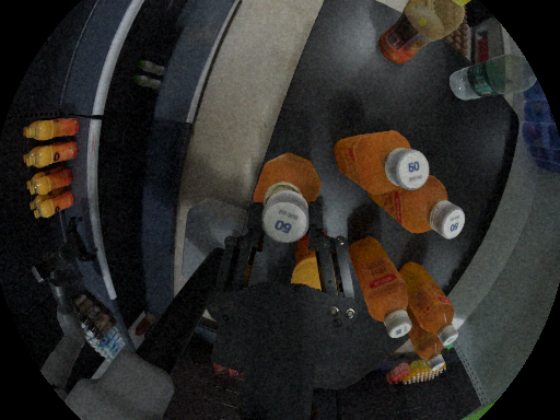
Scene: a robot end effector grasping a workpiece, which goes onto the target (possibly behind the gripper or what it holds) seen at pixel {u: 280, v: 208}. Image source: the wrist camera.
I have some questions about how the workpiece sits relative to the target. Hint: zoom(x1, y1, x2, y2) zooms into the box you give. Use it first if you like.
zoom(240, 160, 350, 270)
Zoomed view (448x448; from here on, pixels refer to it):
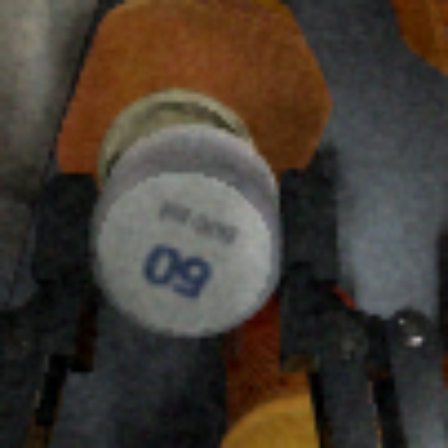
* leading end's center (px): (191, 209)
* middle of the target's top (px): (168, 198)
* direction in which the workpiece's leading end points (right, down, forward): [0.09, -0.34, 0.93]
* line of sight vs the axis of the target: 19°
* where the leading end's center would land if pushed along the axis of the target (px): (193, 204)
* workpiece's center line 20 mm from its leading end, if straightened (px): (182, 250)
